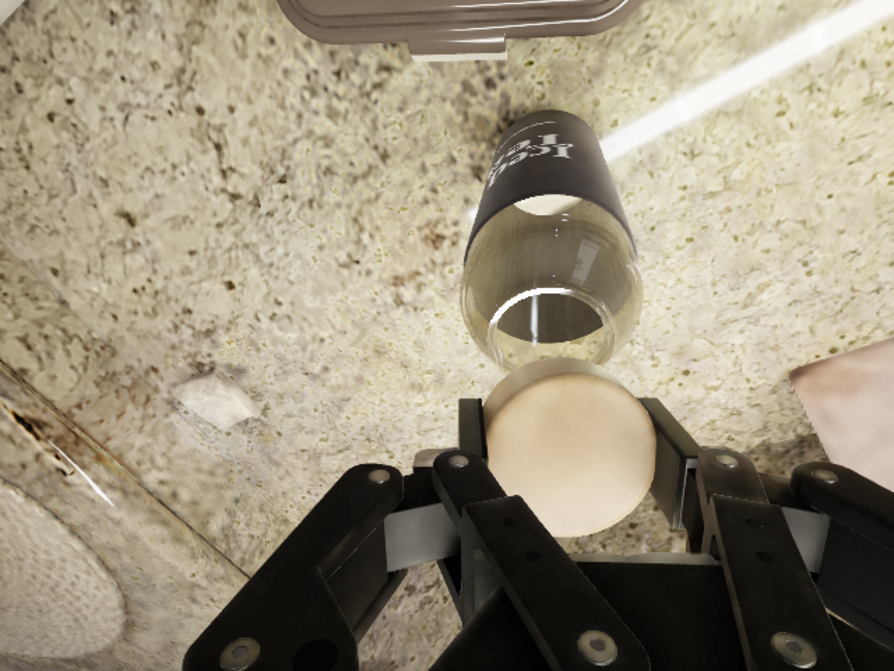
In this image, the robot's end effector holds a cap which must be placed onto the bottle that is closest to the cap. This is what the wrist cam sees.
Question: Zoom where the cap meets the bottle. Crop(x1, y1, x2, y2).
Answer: crop(400, 200, 770, 570)
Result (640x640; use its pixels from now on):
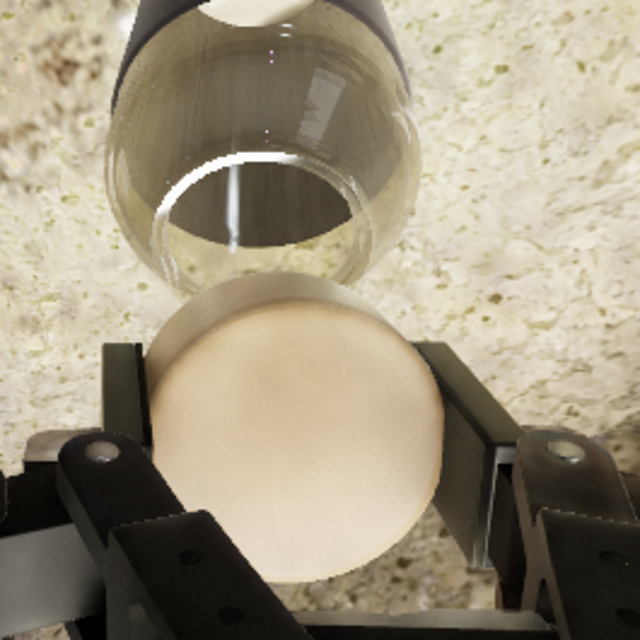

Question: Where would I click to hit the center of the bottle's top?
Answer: [258, 247]

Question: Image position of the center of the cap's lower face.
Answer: [270, 398]

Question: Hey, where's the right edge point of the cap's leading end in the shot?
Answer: [407, 391]

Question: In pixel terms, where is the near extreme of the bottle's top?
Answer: [256, 149]

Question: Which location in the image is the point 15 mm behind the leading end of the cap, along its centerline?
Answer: [287, 434]

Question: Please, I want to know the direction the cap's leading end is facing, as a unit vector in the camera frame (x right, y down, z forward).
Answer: [0.02, -0.22, 0.97]

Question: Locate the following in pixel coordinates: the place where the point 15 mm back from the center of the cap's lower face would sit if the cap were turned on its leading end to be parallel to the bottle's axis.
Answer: [272, 459]

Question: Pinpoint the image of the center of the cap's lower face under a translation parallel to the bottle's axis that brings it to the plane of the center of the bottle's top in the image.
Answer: [268, 333]

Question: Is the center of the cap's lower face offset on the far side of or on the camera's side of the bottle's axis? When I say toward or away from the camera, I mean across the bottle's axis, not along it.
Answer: Far side

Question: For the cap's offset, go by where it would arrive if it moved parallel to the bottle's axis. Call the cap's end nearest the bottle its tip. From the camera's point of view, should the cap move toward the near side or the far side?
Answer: Toward the near side.

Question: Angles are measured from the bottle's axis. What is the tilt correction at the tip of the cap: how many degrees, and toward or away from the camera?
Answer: 19.5° toward the camera

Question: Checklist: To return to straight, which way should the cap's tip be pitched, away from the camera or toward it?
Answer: The tip should be pitched 19.5° toward the camera.

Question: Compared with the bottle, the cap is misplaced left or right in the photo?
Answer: Right

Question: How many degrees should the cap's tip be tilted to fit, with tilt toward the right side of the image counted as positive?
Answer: 9.7°

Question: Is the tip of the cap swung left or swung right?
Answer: It's swung left.
